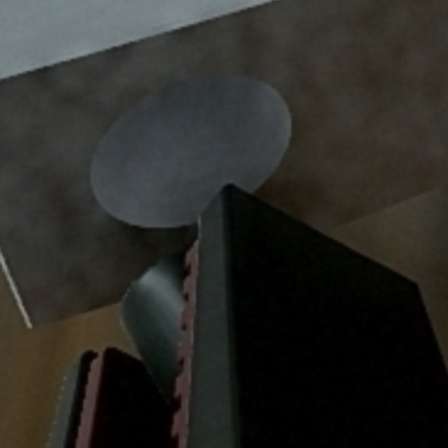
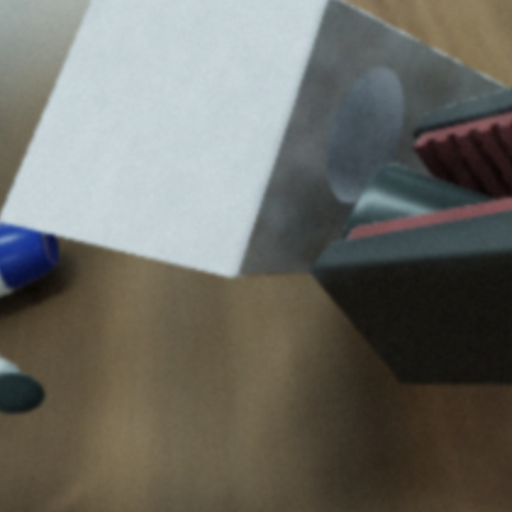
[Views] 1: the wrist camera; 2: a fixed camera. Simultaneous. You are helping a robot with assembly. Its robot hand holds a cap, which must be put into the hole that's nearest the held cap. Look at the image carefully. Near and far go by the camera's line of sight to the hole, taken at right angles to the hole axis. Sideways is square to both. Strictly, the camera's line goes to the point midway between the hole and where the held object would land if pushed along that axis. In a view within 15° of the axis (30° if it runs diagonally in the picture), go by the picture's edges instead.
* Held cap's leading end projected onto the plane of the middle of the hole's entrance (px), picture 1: [172, 238]
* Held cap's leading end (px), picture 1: [192, 283]
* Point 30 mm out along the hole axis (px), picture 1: [321, 406]
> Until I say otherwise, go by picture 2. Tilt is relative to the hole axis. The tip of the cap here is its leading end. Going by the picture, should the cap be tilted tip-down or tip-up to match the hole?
tip-down
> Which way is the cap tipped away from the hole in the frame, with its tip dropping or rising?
rising
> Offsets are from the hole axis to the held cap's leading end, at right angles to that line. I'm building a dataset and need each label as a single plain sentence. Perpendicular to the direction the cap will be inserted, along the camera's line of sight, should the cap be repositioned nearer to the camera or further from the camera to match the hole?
It should be repositioned further from the camera.
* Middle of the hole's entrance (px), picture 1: [193, 156]
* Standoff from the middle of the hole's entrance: 6.3 mm
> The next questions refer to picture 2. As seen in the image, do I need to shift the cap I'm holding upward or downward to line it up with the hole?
upward
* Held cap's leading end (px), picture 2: [370, 218]
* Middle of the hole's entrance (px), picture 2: [368, 133]
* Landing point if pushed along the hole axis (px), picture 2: [332, 210]
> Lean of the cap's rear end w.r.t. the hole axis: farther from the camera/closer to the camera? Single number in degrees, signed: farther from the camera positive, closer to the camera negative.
7
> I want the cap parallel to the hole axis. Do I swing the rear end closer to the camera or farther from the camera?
Closer
